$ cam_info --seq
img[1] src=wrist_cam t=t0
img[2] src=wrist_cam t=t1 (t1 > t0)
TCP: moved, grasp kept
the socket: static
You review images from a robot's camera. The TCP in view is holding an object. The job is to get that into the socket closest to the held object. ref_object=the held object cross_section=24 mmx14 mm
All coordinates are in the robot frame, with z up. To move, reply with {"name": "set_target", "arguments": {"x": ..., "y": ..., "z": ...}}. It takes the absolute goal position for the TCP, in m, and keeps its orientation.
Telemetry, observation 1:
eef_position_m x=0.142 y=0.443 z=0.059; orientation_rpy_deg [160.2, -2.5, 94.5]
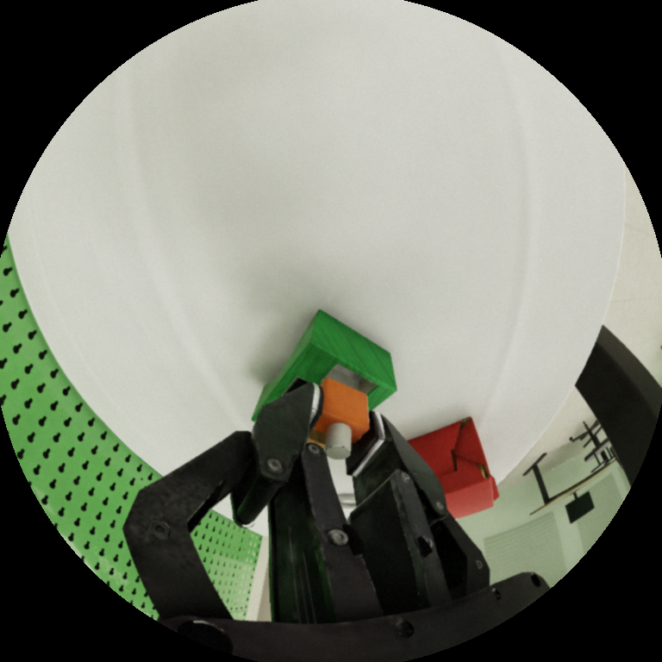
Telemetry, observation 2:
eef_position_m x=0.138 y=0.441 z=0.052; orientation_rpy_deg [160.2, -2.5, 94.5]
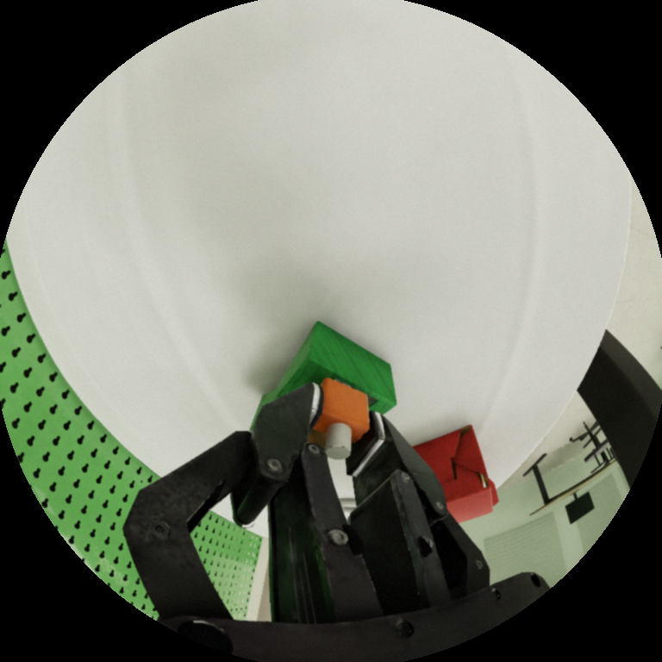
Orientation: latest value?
[160.2, -2.5, 94.5]
